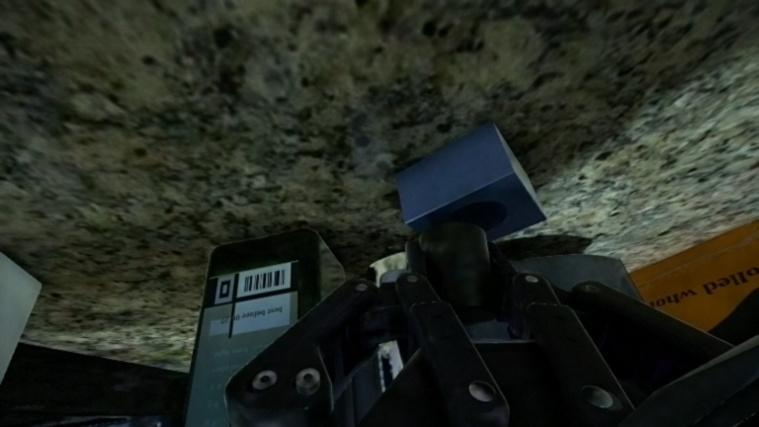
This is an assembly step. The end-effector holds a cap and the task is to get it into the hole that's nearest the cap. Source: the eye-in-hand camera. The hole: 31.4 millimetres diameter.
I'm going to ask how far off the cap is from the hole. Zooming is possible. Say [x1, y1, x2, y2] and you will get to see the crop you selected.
[350, 120, 550, 320]
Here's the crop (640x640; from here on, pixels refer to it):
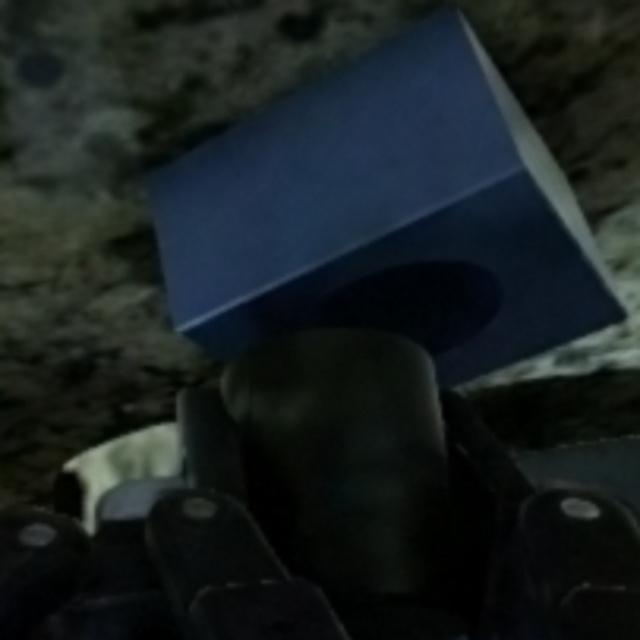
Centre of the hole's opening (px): x=399, y=320
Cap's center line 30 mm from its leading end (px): x=346, y=577
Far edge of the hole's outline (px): x=409, y=365
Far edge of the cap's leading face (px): x=340, y=420
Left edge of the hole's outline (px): x=298, y=347
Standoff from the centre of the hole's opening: 7.7 mm
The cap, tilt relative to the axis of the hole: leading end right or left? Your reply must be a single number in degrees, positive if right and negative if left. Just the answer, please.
+8
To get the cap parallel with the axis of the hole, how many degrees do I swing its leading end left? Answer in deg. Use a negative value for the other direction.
+8
